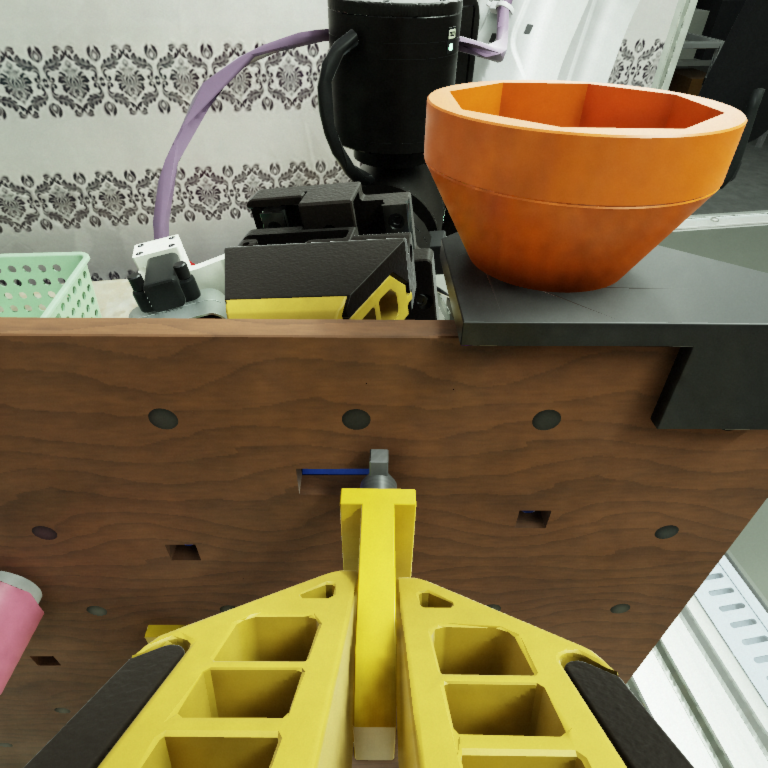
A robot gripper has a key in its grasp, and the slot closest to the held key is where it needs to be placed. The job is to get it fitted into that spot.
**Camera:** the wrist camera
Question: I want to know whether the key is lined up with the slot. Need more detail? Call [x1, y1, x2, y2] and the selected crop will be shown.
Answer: [150, 358, 560, 768]
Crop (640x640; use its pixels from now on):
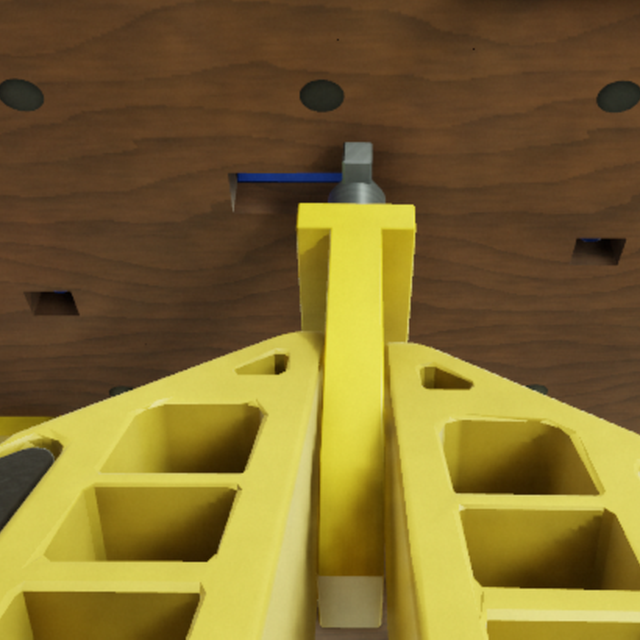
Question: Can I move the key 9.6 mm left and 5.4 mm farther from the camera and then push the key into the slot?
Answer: Not yet. Swing the key's rear end 3 degrees farther from the camera, pivoting on its leading end. Then make that move, and push it straight in.
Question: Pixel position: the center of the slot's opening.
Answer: [290, 193]
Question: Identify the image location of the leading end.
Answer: [357, 181]
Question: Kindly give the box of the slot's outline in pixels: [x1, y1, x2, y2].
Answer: [228, 173, 350, 212]
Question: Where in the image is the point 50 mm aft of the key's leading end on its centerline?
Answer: [350, 569]
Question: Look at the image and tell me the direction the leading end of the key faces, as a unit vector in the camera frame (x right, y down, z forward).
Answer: [0.00, -0.60, 0.80]
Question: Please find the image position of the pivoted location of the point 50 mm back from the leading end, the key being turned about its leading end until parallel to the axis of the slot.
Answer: [359, 579]
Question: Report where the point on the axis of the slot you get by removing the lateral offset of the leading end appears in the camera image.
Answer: [290, 204]
